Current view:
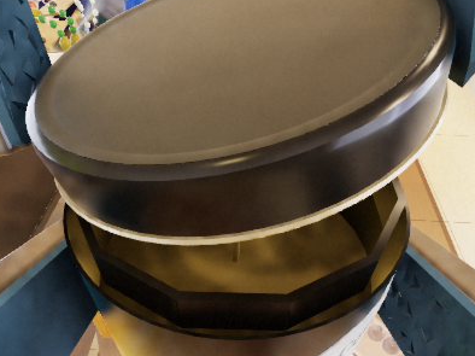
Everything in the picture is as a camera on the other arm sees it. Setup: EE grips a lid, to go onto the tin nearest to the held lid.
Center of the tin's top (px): (236, 168)
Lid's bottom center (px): (234, 99)
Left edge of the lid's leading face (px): (63, 132)
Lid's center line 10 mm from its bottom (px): (221, 40)
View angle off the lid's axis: 62 degrees
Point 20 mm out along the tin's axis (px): (239, 50)
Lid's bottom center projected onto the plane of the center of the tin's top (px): (233, 142)
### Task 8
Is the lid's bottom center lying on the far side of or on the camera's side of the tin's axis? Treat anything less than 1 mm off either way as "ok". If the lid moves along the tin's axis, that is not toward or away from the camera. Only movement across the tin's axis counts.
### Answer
Far side
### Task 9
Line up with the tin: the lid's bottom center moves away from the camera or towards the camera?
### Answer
Towards
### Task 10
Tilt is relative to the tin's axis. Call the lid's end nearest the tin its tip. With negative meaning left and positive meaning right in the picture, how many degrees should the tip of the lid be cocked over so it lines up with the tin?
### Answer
-12°
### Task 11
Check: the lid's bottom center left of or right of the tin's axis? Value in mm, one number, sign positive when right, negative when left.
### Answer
-0.6
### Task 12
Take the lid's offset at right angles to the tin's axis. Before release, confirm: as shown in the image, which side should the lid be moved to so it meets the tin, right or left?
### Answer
Right
